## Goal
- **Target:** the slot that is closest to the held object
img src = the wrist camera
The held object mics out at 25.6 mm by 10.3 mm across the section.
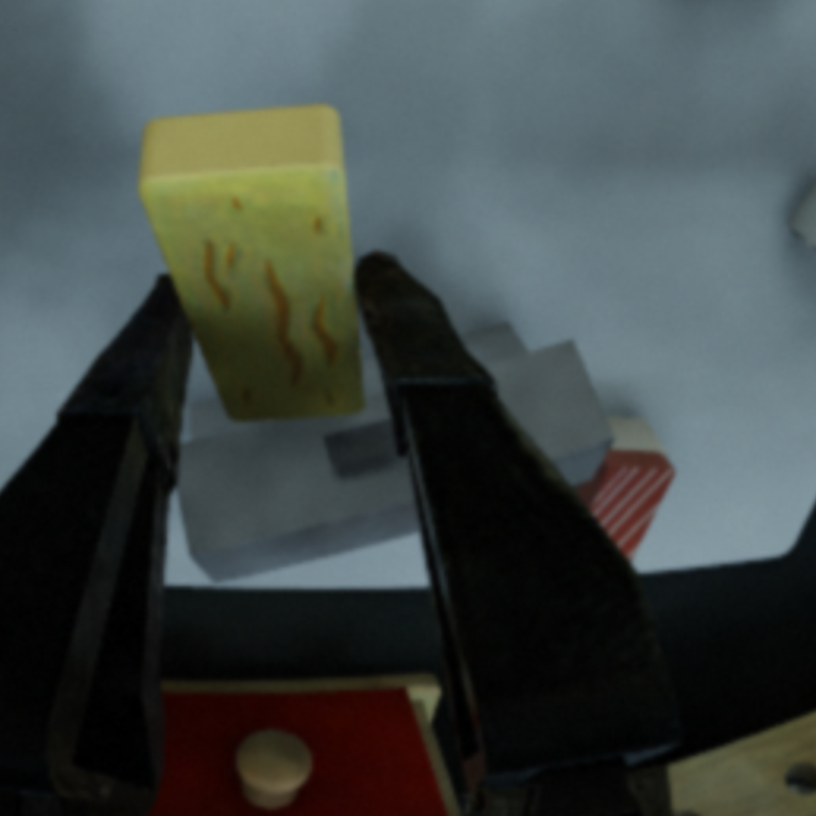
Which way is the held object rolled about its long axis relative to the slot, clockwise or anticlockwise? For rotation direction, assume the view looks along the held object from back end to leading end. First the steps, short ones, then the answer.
Across its leading end, its midline runs from (231, 398) to (361, 390)
Matched to the slot, that would run from (232, 410) to (359, 378)
So it's rolled about 11° clockwise
=> Clockwise
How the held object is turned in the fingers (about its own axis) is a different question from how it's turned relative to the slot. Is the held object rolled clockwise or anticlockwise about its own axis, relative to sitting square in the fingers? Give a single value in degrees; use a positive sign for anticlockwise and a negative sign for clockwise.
+1
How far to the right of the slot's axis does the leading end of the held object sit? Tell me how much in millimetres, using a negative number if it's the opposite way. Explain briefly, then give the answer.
Leading end at (296, 394), slot at (387, 443)
Gap along the axis ≈ 32.1 mm
Pushed straight in, it lands at (310, 451)
Its miss has a component of 76.7 px to the left
Scale that way ≈ 4.55 px/mm
Offset = 76.7 / 4.55 = 16.9 mm
=> -16.9
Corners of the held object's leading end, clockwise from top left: (231, 374), (360, 365), (363, 415), (231, 423)
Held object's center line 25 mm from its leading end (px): (281, 334)
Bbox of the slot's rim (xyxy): [323, 405, 451, 481]
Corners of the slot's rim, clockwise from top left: (323, 435), (437, 405), (451, 449), (335, 481)
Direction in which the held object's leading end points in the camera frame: [0.07, 0.60, 0.80]
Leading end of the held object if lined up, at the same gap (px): (384, 385)
